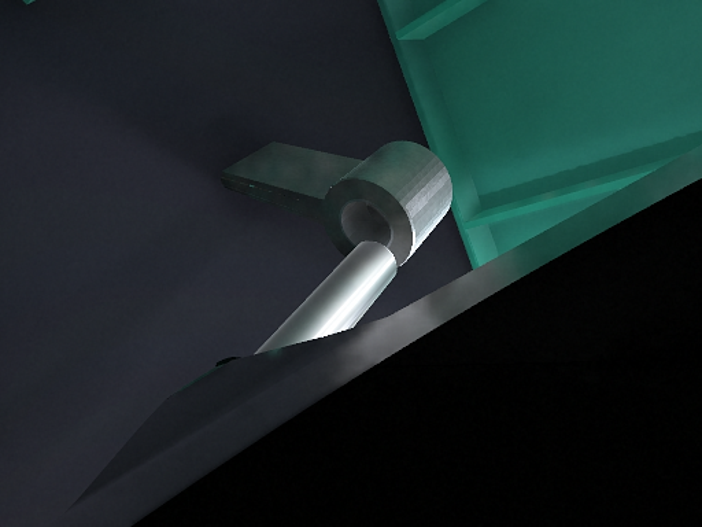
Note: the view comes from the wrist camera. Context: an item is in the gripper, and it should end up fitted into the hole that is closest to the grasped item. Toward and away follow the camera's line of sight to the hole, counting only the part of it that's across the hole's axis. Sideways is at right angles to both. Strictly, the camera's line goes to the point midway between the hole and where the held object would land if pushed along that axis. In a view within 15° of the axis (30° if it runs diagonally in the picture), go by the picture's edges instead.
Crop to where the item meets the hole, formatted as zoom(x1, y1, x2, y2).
zoom(270, 170, 490, 390)
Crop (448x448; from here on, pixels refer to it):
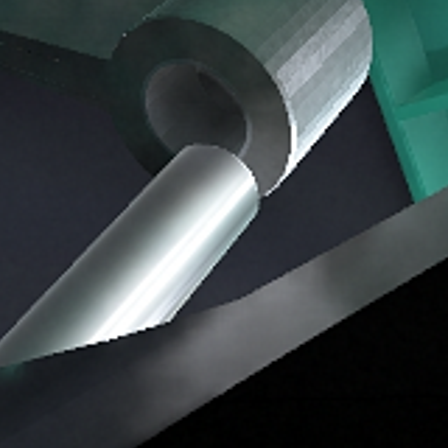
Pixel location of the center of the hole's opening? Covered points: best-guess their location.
[195, 116]
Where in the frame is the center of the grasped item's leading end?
[220, 179]
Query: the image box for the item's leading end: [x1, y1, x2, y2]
[179, 138, 263, 219]
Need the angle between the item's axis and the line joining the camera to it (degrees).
49
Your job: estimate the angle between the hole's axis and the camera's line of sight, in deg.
42
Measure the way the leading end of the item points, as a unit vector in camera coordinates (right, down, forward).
[0.53, -0.57, 0.63]
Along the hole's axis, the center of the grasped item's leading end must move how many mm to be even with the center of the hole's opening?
1.3 mm
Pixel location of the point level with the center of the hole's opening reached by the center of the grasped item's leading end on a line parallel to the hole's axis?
[226, 173]
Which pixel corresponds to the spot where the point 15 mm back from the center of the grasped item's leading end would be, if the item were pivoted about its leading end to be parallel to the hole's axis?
[144, 263]
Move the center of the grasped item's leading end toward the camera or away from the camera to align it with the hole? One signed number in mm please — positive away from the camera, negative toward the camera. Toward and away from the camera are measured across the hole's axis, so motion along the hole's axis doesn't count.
-2.7
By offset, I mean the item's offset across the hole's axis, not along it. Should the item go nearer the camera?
Yes
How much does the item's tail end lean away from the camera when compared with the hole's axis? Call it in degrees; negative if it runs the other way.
5
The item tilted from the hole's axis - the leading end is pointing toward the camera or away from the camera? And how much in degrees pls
5° toward
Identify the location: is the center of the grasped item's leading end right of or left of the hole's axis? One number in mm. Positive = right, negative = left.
6.4
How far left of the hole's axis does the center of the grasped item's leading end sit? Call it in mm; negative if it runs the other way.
-6.4
